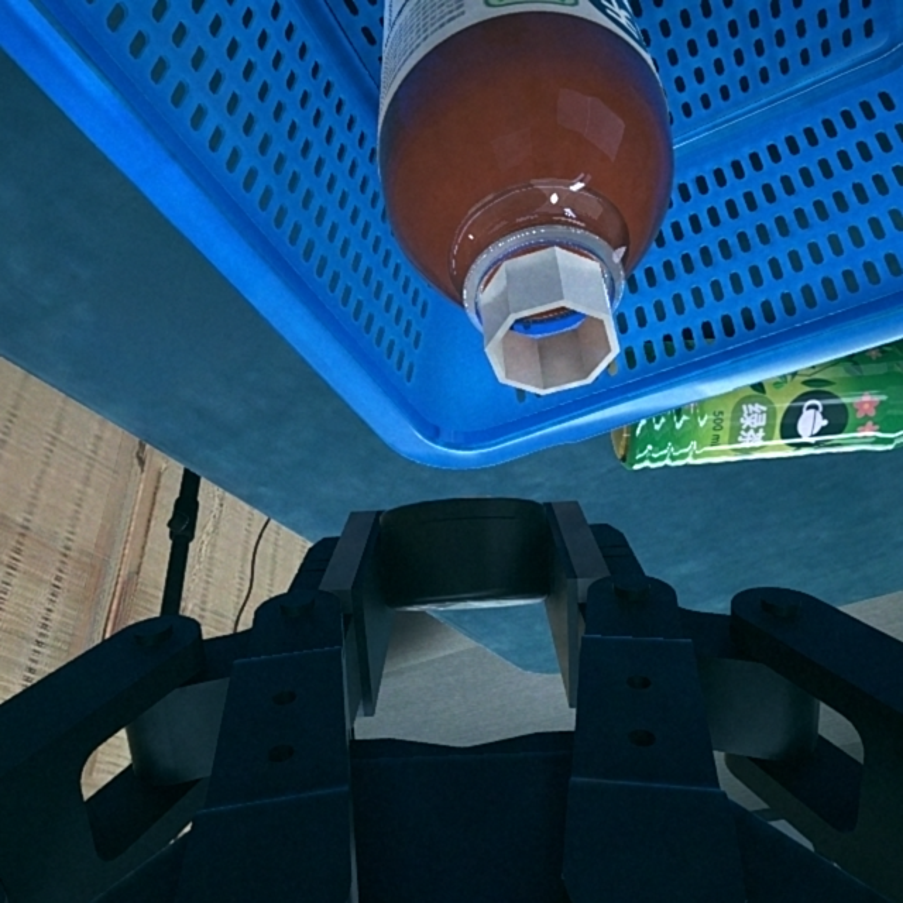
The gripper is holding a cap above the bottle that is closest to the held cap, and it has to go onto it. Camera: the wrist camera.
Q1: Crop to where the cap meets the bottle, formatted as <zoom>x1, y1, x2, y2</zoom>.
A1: <zoom>190, 230, 740, 780</zoom>
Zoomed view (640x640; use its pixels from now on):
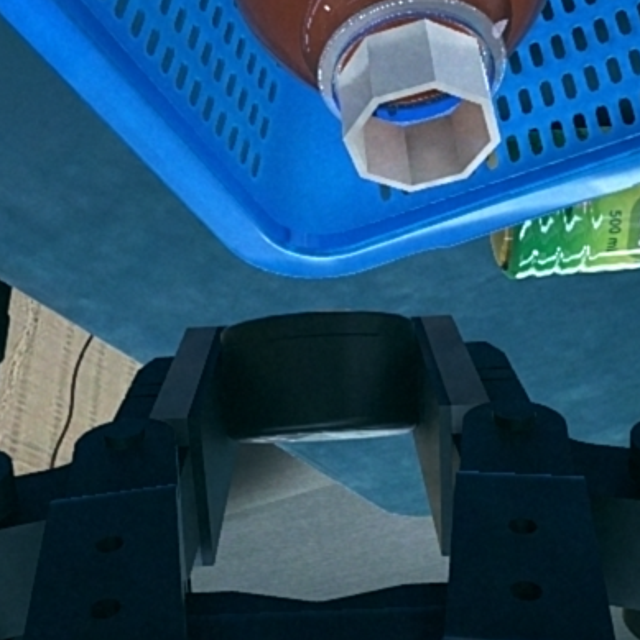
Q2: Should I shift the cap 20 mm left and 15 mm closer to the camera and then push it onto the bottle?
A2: Not yet. That move goes the wrong way. Swing the cap's rear end 22° closer to the camera, pivoting on its leading end. Shift the cap 20 mm right and 15 mm closer to the camera. Then slide it straight on.
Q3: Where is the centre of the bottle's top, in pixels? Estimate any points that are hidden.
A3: (422, 140)
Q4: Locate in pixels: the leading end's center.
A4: (317, 327)
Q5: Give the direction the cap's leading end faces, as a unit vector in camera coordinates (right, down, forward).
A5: [-0.05, -0.97, 0.24]
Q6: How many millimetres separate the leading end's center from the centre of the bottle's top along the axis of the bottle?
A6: 24 mm
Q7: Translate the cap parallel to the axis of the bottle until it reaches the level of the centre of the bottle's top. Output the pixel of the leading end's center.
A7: (310, 211)
